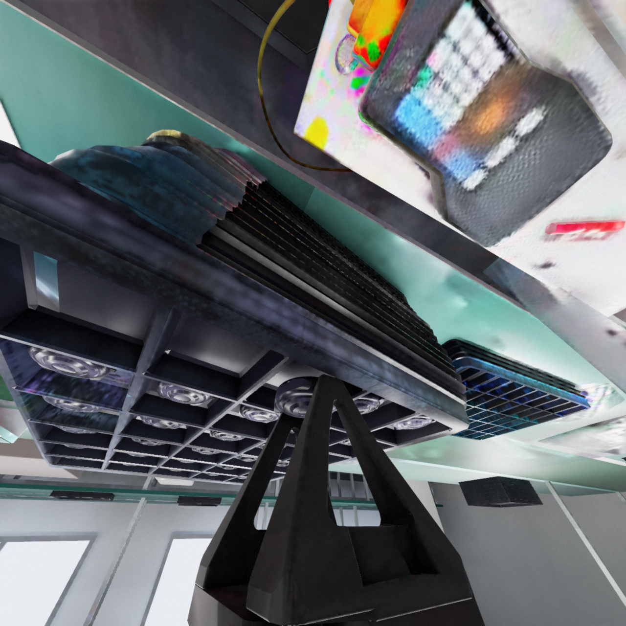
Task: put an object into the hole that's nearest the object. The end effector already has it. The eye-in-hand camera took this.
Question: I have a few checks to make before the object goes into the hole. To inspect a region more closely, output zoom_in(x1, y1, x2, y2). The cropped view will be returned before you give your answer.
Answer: zoom_in(220, 250, 440, 470)
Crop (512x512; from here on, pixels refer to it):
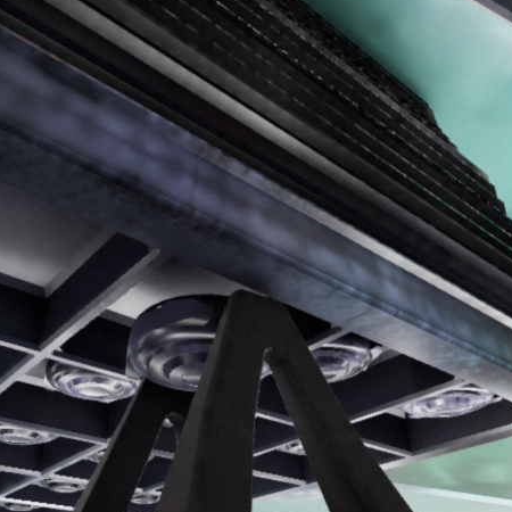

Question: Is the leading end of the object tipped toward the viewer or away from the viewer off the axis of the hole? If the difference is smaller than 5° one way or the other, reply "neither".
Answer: neither

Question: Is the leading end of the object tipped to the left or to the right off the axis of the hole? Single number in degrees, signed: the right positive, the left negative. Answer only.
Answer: 0

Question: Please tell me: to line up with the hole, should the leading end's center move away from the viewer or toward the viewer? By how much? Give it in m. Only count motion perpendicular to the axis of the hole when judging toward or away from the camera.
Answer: Away, 0.0167 m

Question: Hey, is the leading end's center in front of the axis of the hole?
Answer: Yes

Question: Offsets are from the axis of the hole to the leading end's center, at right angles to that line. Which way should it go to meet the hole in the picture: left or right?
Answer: Left

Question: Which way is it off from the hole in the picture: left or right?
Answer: Right
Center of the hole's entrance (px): (191, 342)
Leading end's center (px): (205, 329)
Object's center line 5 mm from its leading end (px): (205, 347)
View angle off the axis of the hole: 66°

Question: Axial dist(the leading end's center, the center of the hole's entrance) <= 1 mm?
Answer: No
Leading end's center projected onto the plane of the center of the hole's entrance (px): (205, 315)
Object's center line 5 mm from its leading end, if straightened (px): (205, 347)
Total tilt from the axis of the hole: 1°
